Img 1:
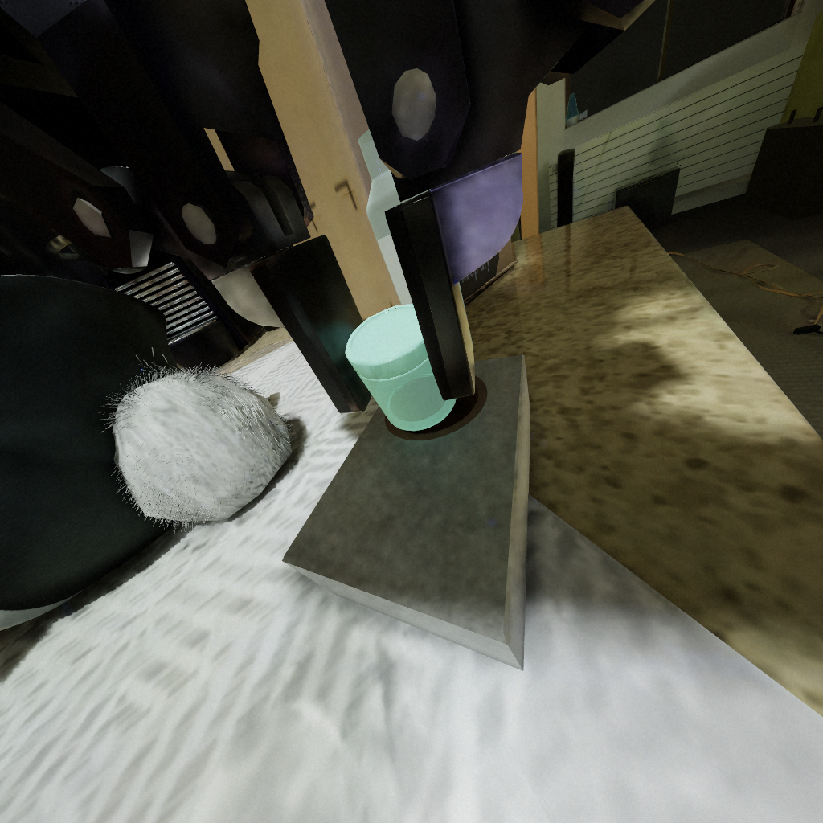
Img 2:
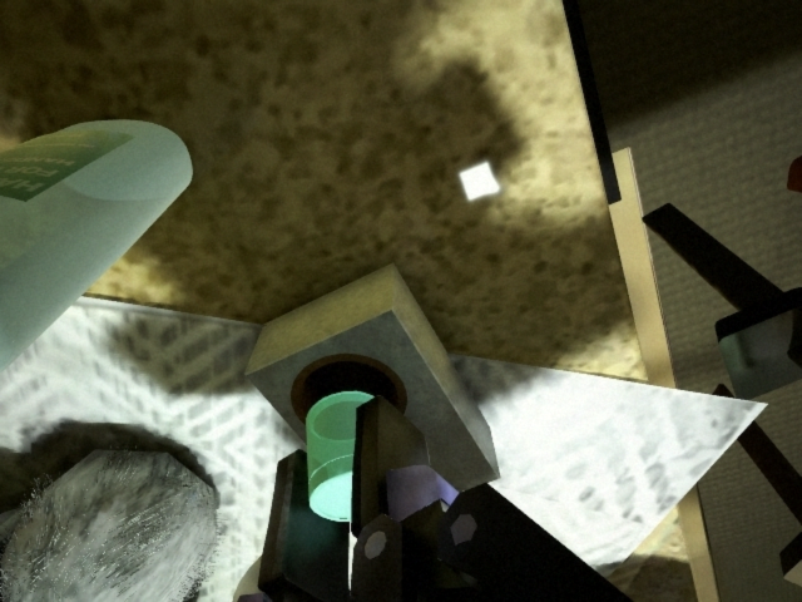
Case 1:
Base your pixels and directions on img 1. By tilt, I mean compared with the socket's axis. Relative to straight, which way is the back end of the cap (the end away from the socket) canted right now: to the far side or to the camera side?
Camera side

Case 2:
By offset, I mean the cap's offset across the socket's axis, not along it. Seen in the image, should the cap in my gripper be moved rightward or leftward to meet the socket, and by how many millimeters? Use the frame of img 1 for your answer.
Rightward, 4 mm

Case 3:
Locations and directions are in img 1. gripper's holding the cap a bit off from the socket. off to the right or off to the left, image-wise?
to the left

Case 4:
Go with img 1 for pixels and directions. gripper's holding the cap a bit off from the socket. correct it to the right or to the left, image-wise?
to the right

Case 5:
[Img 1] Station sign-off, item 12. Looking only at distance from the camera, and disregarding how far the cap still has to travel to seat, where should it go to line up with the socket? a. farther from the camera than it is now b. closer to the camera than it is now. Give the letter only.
a
